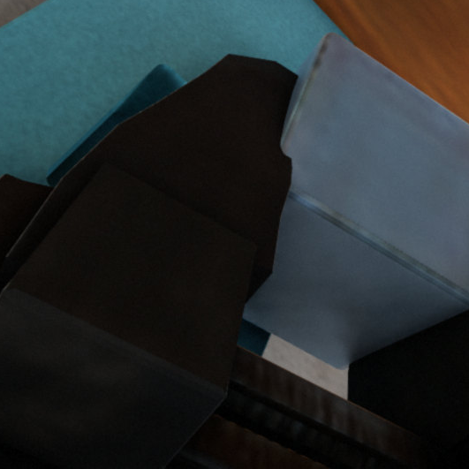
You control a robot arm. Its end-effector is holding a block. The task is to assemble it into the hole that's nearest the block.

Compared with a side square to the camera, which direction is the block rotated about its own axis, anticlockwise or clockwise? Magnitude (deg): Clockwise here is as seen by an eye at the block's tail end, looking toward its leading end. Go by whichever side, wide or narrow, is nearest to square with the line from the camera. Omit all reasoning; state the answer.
anticlockwise, 27 deg
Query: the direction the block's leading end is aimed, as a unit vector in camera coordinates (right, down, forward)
[-0.50, 0.54, 0.68]
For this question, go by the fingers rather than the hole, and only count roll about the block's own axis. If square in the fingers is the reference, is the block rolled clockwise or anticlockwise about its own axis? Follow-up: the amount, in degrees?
clockwise, 1 deg
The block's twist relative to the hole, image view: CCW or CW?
CCW
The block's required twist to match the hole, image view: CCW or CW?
CW
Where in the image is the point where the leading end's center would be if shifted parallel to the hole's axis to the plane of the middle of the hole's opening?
[272, 254]
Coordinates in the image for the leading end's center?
[288, 246]
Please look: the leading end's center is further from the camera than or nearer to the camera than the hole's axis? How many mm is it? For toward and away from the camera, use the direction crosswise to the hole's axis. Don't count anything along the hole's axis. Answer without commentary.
further, 7.4 mm
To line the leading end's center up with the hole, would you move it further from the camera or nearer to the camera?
nearer
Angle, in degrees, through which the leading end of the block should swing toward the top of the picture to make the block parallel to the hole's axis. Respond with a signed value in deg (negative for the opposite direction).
9
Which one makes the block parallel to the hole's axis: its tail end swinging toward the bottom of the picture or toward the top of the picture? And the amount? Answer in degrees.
down, 9 deg
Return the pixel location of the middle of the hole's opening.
[187, 179]
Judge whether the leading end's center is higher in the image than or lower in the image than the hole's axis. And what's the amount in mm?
lower, 17.6 mm
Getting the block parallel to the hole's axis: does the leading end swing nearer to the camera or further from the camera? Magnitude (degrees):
nearer, 6 deg
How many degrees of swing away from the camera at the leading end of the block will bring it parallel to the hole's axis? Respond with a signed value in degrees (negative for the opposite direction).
-6
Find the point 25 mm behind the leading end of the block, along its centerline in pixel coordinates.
[381, 171]
